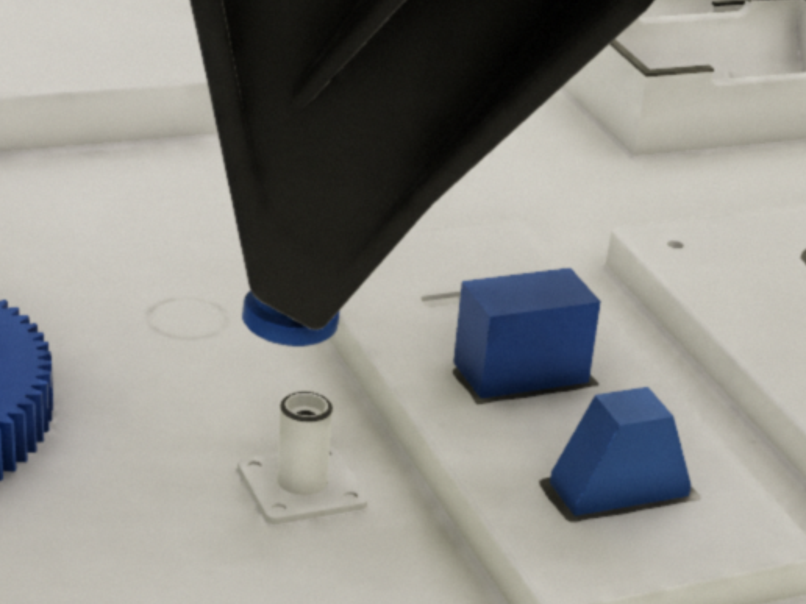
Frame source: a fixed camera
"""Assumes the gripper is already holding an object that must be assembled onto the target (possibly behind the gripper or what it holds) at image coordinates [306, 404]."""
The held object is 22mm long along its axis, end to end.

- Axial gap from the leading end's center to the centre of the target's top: 19 mm
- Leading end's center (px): (289, 323)

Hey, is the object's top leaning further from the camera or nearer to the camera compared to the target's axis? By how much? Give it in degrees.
Further, 1°

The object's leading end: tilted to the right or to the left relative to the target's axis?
Left
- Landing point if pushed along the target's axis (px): (284, 424)
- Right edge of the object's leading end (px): (337, 328)
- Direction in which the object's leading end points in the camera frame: [-0.16, 0.80, 0.58]

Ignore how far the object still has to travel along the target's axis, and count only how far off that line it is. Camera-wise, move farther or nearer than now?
Farther
